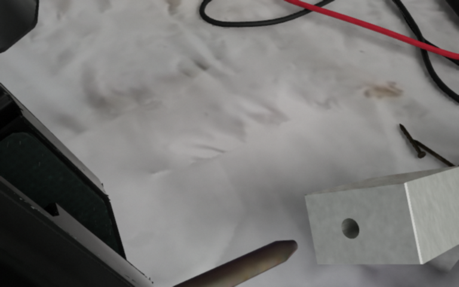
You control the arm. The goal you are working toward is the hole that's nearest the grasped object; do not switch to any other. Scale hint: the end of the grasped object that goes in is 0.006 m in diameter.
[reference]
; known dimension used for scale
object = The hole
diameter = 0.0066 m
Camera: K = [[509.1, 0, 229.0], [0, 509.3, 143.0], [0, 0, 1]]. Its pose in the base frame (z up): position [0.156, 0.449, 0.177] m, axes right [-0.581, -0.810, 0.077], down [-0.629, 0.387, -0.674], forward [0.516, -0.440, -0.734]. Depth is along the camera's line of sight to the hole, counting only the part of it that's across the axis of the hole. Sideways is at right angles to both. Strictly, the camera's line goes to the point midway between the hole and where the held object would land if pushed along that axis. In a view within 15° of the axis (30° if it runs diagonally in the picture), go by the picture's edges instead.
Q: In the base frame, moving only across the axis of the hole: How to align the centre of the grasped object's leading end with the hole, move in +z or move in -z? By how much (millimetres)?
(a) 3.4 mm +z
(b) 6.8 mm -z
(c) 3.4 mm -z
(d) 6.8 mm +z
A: c
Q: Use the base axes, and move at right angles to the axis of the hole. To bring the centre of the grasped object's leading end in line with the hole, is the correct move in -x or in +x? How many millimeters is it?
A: +x, 0.8 mm
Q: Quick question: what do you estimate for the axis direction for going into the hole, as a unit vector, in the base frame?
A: [0.00, -0.92, -0.40]
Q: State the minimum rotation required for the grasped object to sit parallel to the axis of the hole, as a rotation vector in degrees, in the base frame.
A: [6, 0, -1]
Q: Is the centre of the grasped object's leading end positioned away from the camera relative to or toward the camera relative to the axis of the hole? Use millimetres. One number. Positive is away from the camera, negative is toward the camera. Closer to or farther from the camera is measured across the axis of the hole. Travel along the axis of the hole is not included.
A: -3.7
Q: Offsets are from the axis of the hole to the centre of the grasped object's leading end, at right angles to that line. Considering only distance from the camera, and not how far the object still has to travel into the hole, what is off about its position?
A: It is too close to the camera
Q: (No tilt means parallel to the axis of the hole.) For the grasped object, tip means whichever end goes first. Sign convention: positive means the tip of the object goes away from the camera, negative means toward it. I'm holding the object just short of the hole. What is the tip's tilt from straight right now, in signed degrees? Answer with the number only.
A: -5
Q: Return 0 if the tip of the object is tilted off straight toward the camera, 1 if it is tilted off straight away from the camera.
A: 0
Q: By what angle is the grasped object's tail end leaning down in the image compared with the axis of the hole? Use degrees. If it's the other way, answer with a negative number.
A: 4
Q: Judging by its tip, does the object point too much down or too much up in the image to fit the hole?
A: up
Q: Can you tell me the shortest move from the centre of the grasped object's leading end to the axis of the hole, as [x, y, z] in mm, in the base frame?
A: [0.8, 1.5, -3.4]
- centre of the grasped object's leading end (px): [293, 245]
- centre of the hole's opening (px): [350, 228]
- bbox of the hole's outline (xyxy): [341, 218, 359, 238]
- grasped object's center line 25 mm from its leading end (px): [225, 276]
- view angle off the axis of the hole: 35°
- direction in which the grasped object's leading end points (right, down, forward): [0.74, -0.18, 0.65]
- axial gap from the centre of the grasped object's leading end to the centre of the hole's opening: 32.7 mm
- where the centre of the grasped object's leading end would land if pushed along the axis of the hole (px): [357, 222]
